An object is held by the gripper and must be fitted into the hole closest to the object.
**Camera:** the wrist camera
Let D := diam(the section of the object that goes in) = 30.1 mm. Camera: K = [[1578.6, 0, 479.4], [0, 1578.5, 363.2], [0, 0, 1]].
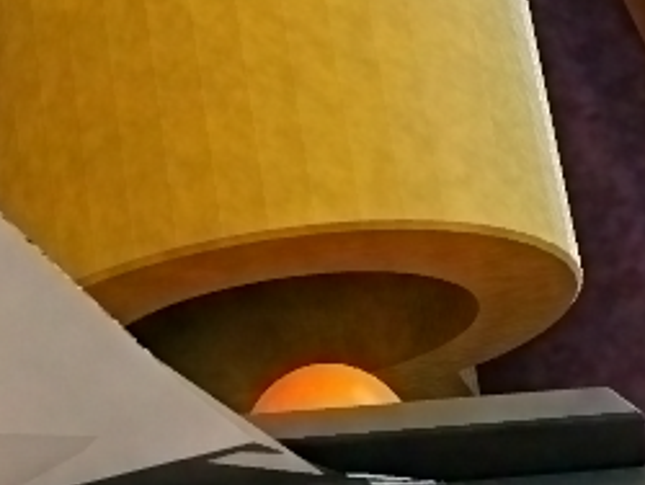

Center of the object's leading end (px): (318, 364)
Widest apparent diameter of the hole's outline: 384 px
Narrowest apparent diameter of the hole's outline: 111 px
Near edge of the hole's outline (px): (282, 277)
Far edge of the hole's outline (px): (301, 386)
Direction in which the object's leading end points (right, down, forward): [-0.14, -0.99, 0.10]

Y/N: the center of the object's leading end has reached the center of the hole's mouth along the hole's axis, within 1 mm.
No
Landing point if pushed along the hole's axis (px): (306, 290)
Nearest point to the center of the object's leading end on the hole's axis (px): (303, 407)

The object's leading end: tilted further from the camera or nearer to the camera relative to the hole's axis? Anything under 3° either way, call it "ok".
Nearer

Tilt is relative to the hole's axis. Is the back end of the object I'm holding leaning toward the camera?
No.

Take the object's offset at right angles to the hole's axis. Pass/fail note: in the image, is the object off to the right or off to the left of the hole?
Off to the right

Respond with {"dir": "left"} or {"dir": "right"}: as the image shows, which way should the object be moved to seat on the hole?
{"dir": "left"}

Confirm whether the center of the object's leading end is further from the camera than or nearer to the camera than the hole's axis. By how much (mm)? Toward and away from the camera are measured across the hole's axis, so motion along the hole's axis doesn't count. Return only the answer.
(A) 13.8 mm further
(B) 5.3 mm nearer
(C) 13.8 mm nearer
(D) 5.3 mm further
C

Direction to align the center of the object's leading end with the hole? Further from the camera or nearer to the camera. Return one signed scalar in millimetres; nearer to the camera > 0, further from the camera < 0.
-13.8
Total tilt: 9°
